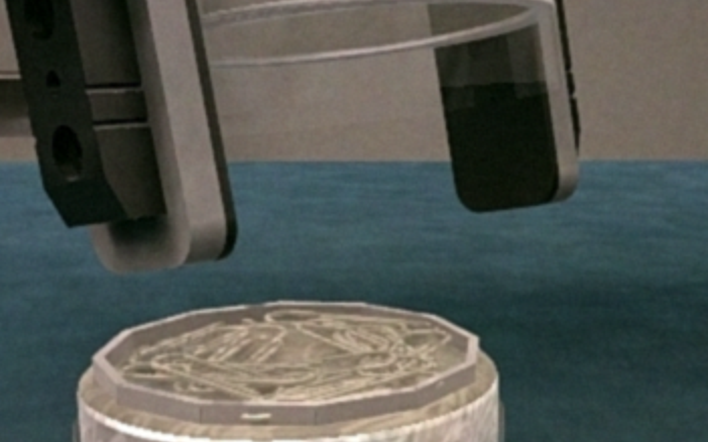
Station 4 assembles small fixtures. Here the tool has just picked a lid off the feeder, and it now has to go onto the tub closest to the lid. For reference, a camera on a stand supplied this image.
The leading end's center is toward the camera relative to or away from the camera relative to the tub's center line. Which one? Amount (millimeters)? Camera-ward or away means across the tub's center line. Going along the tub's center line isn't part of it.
Away, 5.4 mm

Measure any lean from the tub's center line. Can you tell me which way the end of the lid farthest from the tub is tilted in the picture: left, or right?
Left

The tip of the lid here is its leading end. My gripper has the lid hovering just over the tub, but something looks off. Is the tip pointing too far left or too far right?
Too far right.

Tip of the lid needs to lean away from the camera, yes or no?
Yes

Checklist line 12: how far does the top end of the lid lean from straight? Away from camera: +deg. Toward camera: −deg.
9°

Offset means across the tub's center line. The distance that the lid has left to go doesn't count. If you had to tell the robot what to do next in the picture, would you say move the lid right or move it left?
I'd say move it left.

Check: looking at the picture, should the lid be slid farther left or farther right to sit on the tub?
Farther left

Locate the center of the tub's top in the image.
[294, 345]

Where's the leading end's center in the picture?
[354, 112]

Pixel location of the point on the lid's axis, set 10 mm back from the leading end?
[343, 41]

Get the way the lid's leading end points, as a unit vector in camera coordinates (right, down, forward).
[0.13, 0.98, 0.16]

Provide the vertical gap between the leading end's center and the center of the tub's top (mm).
33.1 mm

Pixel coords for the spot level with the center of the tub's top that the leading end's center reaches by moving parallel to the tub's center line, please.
[358, 334]

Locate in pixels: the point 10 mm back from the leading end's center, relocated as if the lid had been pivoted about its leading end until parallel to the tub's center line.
[352, 40]

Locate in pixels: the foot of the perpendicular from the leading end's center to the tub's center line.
[286, 115]
